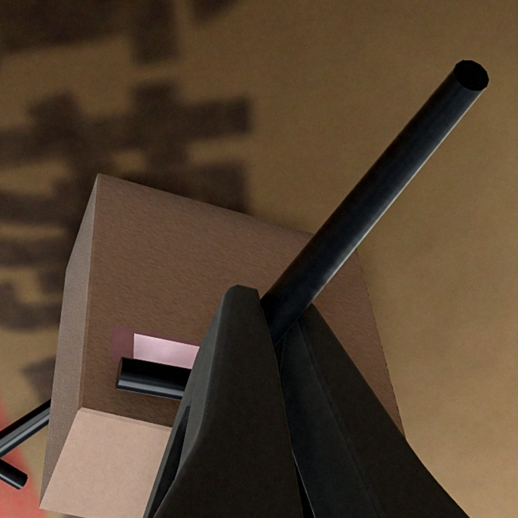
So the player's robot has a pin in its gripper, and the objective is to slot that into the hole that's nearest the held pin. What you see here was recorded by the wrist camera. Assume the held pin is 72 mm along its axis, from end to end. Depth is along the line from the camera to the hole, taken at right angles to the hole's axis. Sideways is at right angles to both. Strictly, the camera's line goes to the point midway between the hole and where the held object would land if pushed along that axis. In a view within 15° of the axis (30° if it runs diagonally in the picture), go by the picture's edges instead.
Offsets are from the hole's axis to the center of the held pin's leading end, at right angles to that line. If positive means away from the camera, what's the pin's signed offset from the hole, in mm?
-12 mm

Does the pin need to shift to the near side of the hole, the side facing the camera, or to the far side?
far

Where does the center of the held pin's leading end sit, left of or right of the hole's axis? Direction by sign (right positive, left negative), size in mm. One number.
0

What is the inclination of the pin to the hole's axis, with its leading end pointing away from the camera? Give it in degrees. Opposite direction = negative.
24.3

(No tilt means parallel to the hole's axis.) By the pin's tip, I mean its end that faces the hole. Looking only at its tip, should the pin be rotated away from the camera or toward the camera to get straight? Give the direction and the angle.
Toward the camera, 24.3°

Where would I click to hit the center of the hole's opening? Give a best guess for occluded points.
[223, 369]

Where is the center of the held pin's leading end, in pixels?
[208, 395]

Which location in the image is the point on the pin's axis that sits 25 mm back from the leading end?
[263, 328]

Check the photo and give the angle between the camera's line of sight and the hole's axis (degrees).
50.6

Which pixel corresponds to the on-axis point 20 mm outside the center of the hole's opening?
[274, 275]

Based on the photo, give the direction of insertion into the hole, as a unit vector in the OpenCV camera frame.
[-0.30, 0.67, 0.68]

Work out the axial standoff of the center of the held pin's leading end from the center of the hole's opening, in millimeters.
4

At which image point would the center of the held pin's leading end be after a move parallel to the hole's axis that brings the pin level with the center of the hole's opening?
[198, 413]
